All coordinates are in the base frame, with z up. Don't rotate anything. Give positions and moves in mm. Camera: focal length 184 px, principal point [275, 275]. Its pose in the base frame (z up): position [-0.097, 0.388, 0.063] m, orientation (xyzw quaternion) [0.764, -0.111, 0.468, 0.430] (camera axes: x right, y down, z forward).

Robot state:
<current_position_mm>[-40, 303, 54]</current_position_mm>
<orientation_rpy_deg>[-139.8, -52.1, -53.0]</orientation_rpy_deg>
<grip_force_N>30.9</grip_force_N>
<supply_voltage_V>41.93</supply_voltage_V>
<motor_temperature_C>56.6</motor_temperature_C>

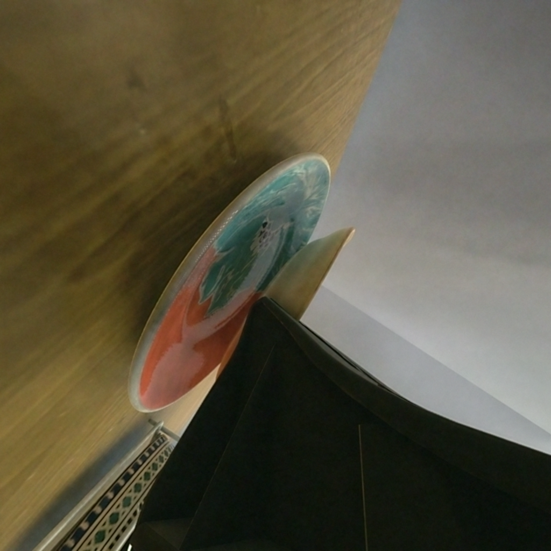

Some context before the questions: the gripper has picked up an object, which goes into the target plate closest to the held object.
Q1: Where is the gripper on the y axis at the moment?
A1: 303
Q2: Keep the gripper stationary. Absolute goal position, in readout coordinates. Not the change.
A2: [-40, 303, 54]
